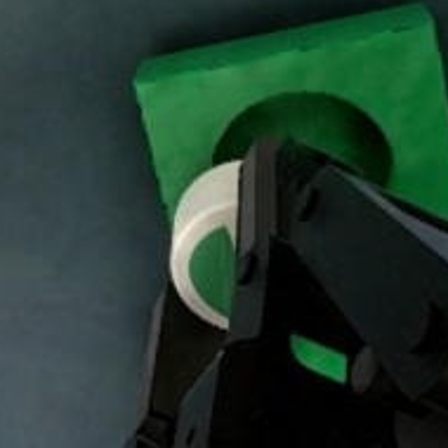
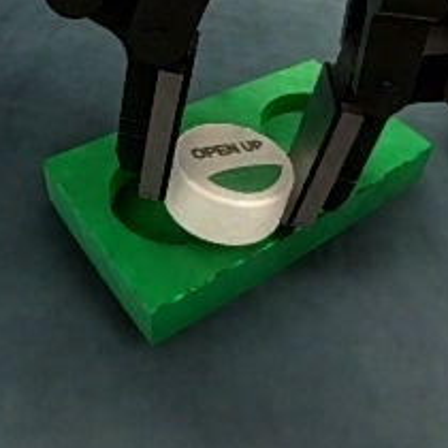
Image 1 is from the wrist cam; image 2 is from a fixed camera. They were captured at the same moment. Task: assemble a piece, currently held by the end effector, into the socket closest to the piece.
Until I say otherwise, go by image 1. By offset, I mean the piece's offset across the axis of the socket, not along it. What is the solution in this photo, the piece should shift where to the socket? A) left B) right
B
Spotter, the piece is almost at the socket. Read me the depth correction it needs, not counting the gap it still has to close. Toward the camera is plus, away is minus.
+9 mm
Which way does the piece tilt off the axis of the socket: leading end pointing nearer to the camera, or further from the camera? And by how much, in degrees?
8° nearer
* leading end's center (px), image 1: (254, 227)
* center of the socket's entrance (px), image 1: (302, 178)
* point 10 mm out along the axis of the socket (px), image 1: (304, 200)
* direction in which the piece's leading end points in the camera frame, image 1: [0.06, -0.41, 0.91]
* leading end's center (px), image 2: (222, 199)
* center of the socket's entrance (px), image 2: (175, 191)
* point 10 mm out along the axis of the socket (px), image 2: (176, 164)
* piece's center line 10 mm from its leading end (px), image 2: (231, 171)
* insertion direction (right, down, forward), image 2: [-0.13, 0.75, 0.65]
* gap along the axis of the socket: 0.003 m
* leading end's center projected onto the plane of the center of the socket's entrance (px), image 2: (222, 206)
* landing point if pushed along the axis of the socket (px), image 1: (254, 220)
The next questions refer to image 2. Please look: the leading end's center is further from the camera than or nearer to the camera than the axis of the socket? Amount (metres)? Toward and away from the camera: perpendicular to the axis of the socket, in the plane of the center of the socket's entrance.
0.004 m nearer
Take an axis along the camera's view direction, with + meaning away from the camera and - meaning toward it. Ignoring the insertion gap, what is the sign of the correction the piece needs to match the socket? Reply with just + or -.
+
